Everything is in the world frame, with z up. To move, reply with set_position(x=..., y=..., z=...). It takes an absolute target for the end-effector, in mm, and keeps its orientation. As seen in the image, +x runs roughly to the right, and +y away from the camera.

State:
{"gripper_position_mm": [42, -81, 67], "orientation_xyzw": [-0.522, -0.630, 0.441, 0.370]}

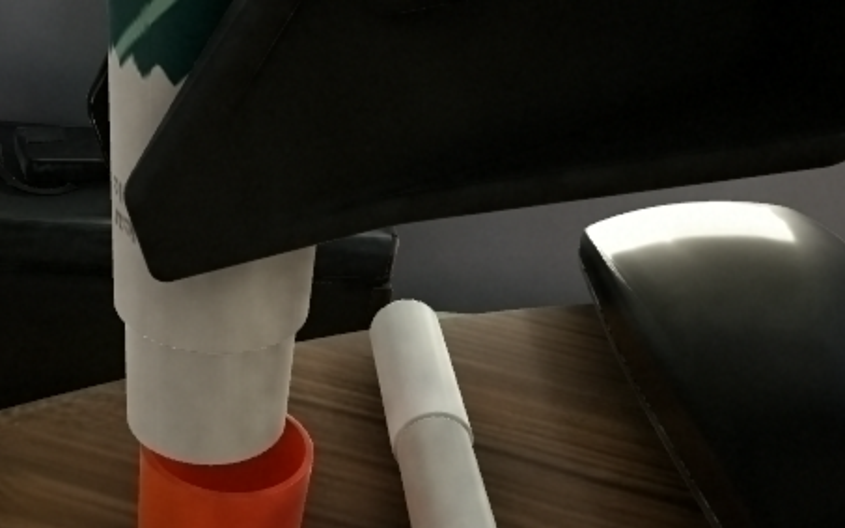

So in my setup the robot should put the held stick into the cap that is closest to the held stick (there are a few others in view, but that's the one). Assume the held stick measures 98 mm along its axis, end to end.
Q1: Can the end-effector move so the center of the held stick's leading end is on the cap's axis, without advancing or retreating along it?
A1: set_position(x=46, y=-81, z=67)

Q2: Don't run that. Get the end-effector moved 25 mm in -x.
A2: set_position(x=17, y=-81, z=67)
